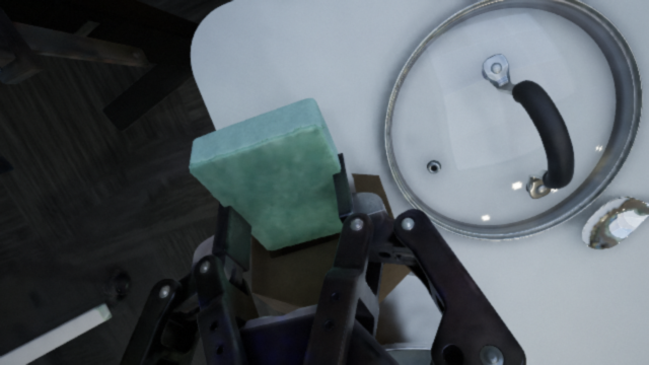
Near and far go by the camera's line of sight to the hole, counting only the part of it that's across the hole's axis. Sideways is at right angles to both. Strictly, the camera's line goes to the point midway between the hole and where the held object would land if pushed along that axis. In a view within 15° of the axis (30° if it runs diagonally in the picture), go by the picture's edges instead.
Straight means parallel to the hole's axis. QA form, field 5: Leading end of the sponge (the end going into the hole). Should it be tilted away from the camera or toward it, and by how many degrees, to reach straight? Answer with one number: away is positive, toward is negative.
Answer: -2°
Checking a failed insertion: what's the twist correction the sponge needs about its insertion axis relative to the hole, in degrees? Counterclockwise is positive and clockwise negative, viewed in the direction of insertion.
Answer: 2°
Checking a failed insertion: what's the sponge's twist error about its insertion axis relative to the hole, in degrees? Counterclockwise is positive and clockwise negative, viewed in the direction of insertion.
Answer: -2°
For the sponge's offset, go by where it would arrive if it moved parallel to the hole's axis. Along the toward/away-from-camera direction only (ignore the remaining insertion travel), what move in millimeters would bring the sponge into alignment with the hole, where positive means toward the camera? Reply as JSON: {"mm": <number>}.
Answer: {"mm": 1.6}
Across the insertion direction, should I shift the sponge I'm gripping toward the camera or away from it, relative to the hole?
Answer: I should shift it toward the camera.
